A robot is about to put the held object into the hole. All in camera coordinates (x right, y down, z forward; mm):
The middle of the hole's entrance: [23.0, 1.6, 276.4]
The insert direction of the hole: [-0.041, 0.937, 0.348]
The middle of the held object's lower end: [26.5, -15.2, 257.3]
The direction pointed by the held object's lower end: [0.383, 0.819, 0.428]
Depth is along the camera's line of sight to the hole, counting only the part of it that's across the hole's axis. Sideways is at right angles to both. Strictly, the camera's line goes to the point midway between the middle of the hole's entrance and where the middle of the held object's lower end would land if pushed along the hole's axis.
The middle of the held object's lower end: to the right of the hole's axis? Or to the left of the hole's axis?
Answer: right
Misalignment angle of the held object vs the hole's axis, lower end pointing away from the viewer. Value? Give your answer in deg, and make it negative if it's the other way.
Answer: 10
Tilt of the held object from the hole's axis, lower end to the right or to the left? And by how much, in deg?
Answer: right, 24°
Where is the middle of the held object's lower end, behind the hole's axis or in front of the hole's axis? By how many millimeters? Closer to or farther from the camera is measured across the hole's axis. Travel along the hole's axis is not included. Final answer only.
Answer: in front, 11.7 mm
